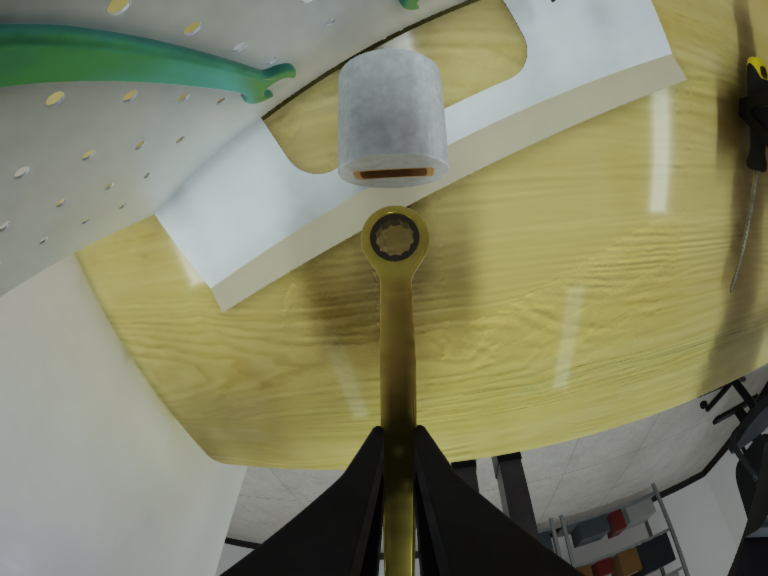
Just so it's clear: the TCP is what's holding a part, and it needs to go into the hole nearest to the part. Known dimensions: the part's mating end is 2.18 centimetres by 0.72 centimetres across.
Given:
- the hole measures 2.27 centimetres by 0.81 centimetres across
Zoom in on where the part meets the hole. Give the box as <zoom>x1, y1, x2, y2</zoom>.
<zoom>180, 140, 530, 490</zoom>
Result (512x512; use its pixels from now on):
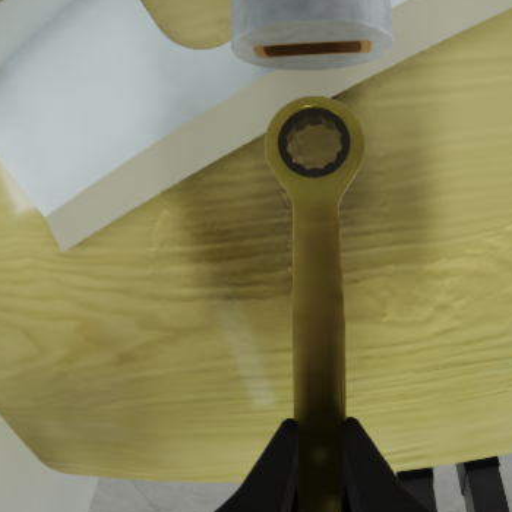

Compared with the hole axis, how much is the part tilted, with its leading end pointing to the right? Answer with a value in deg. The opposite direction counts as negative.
1
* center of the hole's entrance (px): (312, 48)
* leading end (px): (313, 99)
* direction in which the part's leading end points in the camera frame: [-0.02, -0.99, 0.12]
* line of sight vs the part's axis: 70°

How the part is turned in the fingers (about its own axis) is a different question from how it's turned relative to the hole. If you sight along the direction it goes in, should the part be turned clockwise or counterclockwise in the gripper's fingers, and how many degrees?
Clockwise, 3 degrees

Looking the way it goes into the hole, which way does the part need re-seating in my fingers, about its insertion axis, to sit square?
Clockwise
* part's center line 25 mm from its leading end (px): (316, 209)

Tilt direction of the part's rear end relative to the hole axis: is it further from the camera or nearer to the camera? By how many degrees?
8° nearer

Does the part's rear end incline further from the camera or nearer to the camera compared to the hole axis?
nearer

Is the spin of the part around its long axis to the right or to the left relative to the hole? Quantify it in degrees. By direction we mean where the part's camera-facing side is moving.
1° right
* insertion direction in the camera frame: [-0.03, -1.00, -0.02]
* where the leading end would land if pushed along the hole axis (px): (311, 46)
